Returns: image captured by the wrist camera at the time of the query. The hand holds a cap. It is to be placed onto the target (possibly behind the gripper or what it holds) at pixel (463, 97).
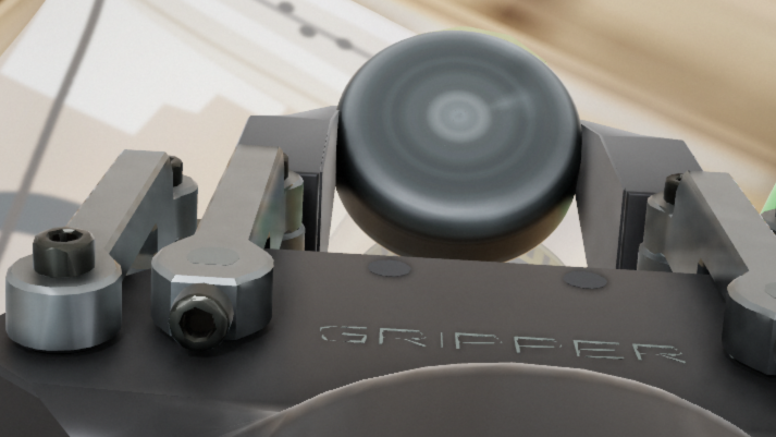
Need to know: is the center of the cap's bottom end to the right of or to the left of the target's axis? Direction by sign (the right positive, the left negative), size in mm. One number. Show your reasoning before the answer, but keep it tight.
Bottom at [454, 163], target at [463, 97]
Gap along the axis ≈ 8.9 mm
Pushed straight on, it lands at [453, 194]
Its miss has a component of 8.6 px to the left
Scale that way ≈ 5.66 px/mm
Offset = 8.6 / 5.66 = 1.5 mm
So: -1.5
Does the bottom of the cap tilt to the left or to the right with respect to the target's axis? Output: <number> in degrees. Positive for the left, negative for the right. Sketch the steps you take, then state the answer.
Bottom at [454, 163]
10 mm back along its center line: [457, 128]
If it were straight, that would be at [454, 126]
The difference has a component of 3.4 px to the right
At about 6.21 px/mm, that's 3.4 / 6.21 = 0.5 mm
Its upper end leans asin(0.5 / 10) = 3° that way, so its bottom points to the left
So: 3
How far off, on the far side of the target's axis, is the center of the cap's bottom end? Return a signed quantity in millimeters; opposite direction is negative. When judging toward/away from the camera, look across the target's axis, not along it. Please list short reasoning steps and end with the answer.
Bottom at [454, 163], target at [463, 97]
Gap along the axis ≈ 8.9 mm
Pushed straight on, it lands at [453, 194]
Its miss has a component of 97.5 px nearer to the camera
Scale that way ≈ 4.47 px/mm
Offset = 97.5 / 4.47 = 21.8 mm
So: -21.8
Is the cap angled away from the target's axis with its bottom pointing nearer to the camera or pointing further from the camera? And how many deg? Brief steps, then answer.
Bottom at [454, 163]
10 mm back along its center line: [457, 128]
If it were straight, that would be at [454, 126]
The difference has a component of 2.4 px nearer to the camera
At about 4.86 px/mm, that's 2.4 / 4.86 = 0.5 mm
Its upper end leans asin(0.5 / 10) = 3° that way, so its bottom points further from the camera
So: further, 3°
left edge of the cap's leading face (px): [331, 157]
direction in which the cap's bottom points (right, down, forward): [0.00, 0.63, 0.78]
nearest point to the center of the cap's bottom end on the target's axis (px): [464, 65]
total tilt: 4°
